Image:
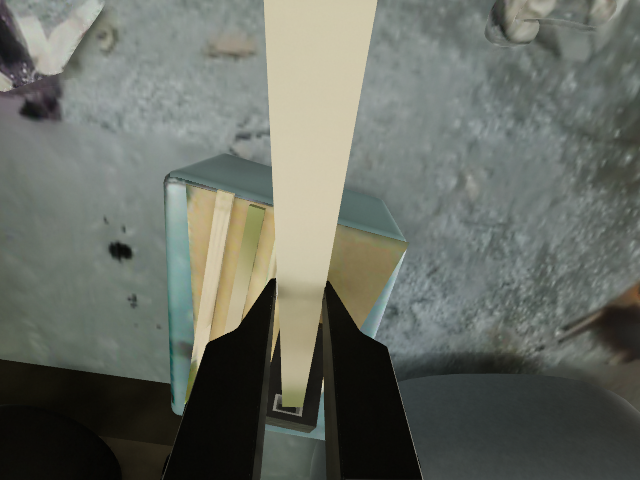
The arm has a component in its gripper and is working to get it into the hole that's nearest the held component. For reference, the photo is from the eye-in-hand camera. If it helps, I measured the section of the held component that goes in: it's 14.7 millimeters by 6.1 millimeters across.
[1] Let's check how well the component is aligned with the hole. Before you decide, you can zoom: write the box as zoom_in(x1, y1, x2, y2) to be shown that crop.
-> zoom_in(240, 330, 340, 430)
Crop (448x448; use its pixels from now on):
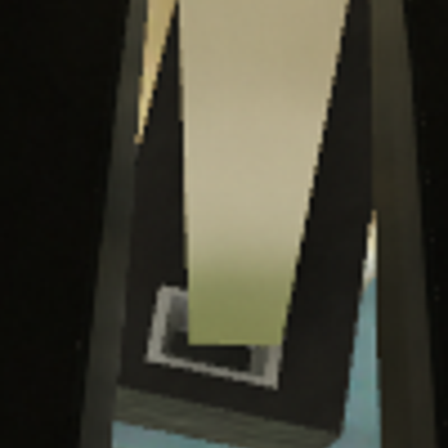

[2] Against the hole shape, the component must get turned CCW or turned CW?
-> CW

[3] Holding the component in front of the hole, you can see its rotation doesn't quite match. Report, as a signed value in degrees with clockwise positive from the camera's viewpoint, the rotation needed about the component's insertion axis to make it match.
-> +8.8 degrees

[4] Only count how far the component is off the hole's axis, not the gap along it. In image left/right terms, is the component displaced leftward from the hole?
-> No

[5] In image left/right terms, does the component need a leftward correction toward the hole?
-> Yes

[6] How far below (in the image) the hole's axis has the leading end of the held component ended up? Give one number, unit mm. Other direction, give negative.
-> 0

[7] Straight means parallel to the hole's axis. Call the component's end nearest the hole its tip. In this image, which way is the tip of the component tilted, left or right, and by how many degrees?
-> Right, 6.9 degrees

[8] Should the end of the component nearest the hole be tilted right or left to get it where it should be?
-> left

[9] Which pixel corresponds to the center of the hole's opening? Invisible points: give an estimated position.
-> (217, 335)

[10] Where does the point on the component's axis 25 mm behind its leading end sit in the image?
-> (238, 286)

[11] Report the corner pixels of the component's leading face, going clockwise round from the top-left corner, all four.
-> (191, 303), (281, 305), (280, 346), (188, 344)

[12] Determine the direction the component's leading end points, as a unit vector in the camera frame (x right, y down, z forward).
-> [-0.09, 0.63, 0.77]

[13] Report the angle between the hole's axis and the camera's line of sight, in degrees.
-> 13.3

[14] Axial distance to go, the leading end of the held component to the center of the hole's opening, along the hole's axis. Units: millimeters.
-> Hard to tell when looking along the axis: roughly 0 to 24 mm. A side view would settle it.

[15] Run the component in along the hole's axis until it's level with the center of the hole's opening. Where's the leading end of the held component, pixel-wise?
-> (229, 334)
